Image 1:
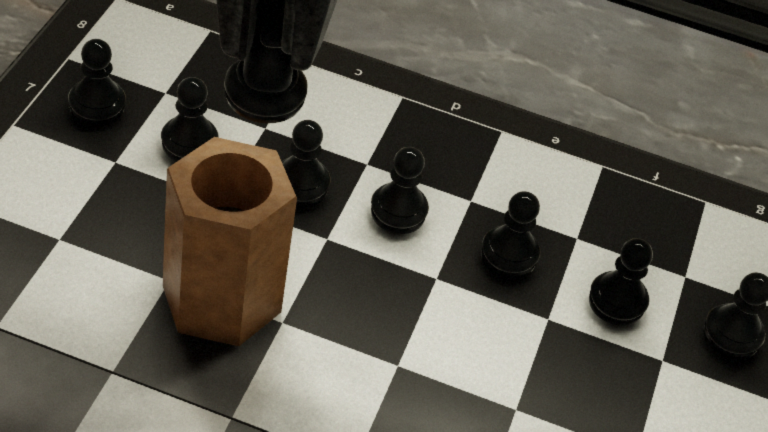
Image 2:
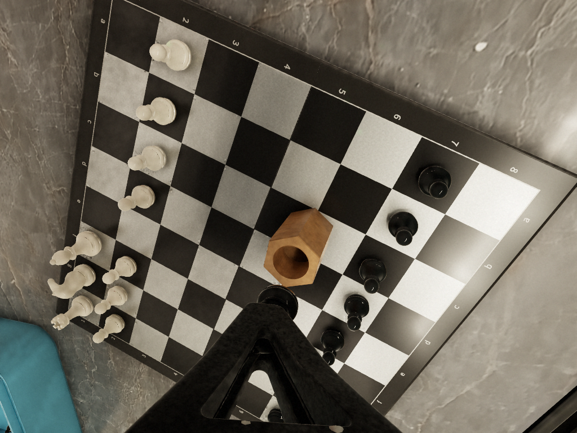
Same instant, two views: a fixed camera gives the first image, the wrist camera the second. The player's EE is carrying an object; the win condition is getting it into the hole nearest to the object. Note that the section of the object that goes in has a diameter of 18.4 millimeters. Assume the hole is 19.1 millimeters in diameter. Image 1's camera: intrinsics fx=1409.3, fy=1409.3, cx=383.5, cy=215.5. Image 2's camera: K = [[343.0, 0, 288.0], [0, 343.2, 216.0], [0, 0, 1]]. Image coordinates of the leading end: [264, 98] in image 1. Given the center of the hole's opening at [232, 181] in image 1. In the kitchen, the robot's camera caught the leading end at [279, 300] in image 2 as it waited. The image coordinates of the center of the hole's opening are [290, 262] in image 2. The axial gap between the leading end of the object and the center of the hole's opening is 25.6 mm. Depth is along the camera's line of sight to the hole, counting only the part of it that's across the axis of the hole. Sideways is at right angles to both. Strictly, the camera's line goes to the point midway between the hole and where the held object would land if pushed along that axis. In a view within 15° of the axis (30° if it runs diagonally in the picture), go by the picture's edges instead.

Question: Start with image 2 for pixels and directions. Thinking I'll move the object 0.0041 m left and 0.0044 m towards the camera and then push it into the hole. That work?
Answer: Yes. It's already straight, so go ahead.
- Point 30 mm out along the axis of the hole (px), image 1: [240, 87]
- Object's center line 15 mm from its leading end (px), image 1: [270, 47]
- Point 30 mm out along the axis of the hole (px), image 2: [272, 294]
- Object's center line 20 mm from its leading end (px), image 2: [265, 329]
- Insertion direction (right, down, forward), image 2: [0.27, -0.34, 0.90]
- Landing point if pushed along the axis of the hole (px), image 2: [294, 273]
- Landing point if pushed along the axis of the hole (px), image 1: [256, 177]

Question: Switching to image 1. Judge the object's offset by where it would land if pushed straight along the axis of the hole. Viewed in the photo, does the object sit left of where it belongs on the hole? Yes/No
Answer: No
